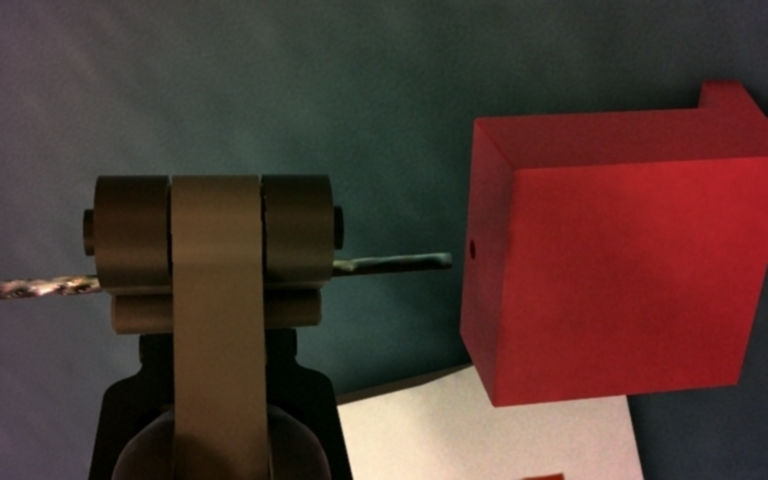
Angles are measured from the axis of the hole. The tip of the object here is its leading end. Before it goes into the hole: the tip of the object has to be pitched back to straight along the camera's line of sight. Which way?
Toward the lens
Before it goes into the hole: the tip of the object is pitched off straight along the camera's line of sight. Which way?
Away from the lens
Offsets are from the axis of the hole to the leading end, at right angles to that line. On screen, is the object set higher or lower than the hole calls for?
lower
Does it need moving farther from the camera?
No.
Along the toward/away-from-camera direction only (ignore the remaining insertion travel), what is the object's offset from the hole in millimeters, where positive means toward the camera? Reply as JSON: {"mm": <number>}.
{"mm": -7.8}
